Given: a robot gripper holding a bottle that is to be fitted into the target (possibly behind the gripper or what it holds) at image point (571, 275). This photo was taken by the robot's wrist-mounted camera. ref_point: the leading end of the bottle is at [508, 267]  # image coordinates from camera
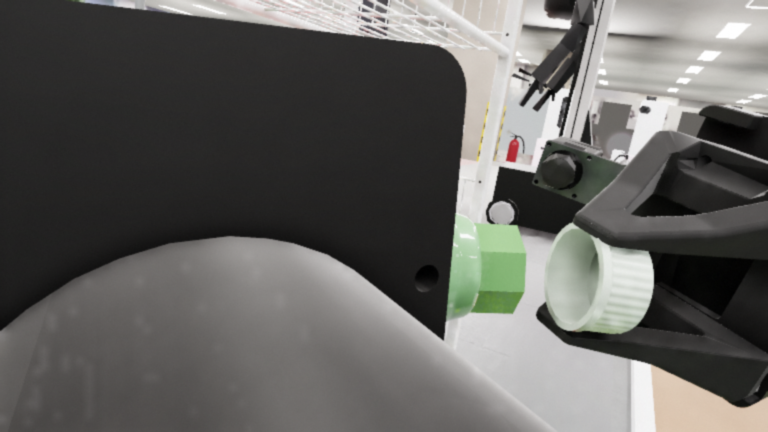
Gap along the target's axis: 20 mm
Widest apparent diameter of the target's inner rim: 96 px
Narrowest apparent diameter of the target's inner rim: 51 px

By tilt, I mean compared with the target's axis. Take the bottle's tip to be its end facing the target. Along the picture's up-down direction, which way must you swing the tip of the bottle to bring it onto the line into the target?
Downward

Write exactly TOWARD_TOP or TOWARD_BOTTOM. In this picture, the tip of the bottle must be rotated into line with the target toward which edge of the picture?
TOWARD_BOTTOM
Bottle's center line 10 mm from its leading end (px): [475, 266]
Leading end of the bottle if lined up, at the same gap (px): [508, 267]
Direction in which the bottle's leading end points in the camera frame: [0.99, 0.05, 0.12]
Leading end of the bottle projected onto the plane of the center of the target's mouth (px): [570, 275]
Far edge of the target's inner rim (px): [548, 272]
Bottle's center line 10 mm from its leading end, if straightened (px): [475, 263]
